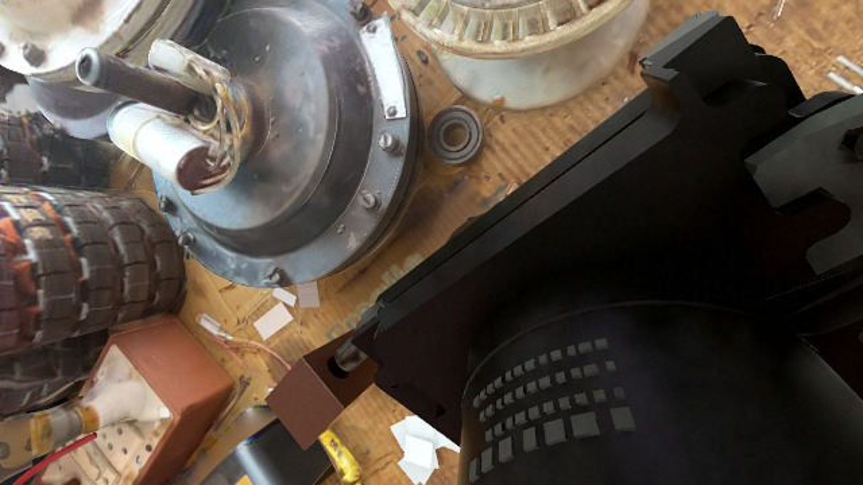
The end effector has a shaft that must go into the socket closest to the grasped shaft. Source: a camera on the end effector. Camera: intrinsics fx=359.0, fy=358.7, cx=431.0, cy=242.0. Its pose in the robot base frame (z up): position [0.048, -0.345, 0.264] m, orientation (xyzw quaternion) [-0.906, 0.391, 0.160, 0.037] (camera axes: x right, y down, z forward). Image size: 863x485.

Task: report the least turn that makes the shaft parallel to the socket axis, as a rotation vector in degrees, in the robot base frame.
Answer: [0, -1, 4]
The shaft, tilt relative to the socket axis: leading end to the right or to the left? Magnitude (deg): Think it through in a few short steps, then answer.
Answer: Leading end at x=342, y=362
10 mm back along its center line: x=354, y=351
If it were straight, that would be at x=353, y=351
The difference has a component of 1.2 px to the right
At about 1.81 px/mm, that's 1.2 / 1.81 = 0.7 mm
Its rear end leans asin(0.7 / 10) = 4° that way, so its leading end points to the left
Answer: Left, 4°
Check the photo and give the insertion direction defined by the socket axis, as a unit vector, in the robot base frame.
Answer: [-1.00, 0.00, 0.00]
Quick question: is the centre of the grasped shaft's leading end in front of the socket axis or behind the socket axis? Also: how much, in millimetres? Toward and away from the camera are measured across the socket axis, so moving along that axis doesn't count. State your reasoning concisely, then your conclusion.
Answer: Leading end at x=342, y=362, socket at x=338, y=367
Gap along the axis ≈ 3.7 mm
Pushed straight in, it lands at x=339, y=366
Its miss has a component of 0.5 px away from the viewer
Scale that way ≈ 1.2 px/mm
Offset = 0.5 / 1.2 = 0.4 mm
Answer: Behind, 0.4 mm
